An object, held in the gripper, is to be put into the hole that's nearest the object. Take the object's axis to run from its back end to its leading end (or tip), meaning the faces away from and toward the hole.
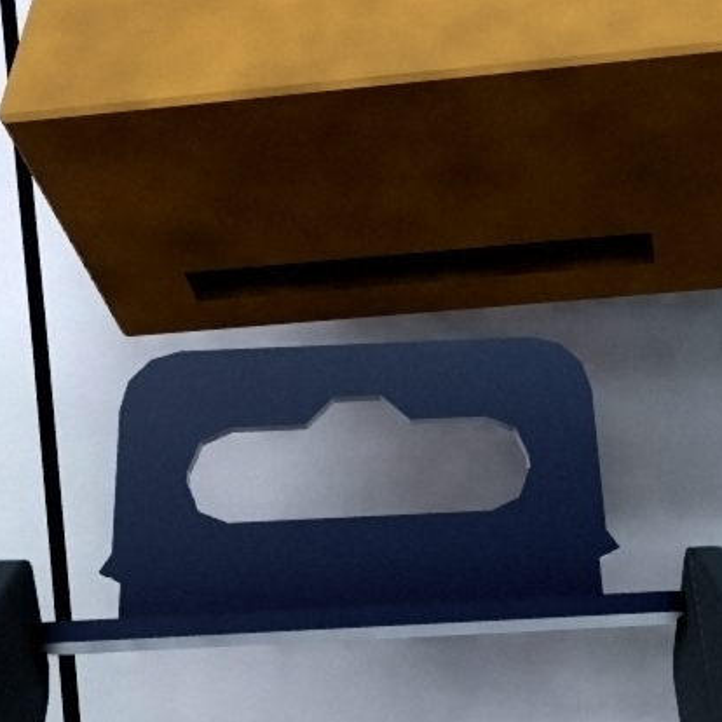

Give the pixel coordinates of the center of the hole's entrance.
[417, 268]
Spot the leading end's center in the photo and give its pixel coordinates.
[356, 347]
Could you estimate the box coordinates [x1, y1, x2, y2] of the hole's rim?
[184, 232, 654, 301]
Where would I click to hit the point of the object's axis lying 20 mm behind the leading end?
[362, 580]
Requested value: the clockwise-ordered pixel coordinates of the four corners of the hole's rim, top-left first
[184, 273], [652, 232], [654, 263], [197, 301]
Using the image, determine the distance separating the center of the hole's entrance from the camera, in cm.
12.6 cm
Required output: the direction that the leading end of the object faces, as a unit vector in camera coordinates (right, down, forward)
[-0.05, -0.90, 0.43]
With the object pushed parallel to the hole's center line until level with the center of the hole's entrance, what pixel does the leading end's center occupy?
[360, 265]
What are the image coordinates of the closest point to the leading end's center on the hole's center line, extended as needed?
[416, 349]
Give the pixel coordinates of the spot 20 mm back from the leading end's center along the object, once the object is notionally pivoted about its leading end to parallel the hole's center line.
[345, 560]
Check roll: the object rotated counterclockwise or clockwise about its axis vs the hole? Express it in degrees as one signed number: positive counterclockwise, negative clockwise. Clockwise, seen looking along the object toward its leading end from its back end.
-9
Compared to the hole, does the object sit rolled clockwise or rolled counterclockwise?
Clockwise
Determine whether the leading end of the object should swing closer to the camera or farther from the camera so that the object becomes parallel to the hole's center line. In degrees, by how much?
Farther, 16 degrees
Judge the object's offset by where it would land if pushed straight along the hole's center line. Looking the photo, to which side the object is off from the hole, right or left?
Left
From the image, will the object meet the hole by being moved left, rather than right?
No
